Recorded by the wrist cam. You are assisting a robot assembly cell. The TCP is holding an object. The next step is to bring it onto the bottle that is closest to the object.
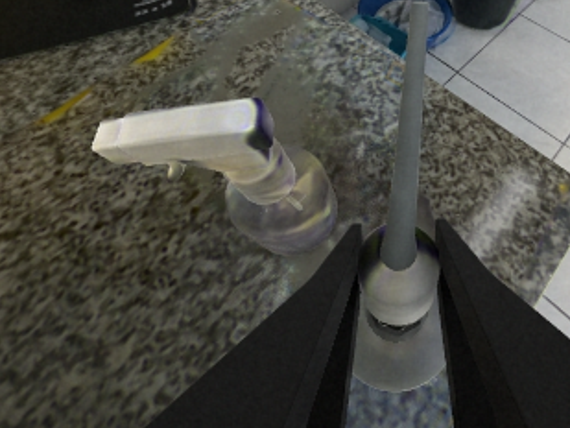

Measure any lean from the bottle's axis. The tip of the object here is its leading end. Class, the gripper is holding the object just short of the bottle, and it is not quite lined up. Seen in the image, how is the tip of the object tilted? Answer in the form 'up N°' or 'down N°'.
down 14°

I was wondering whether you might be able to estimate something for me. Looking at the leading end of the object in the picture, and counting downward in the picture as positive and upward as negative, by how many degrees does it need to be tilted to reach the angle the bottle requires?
-14°

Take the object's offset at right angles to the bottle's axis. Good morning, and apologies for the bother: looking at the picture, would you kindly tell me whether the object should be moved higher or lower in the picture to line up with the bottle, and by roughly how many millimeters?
Lower, by 5 mm

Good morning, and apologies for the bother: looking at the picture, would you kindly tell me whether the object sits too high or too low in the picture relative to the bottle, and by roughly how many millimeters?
Too high, by 5 mm
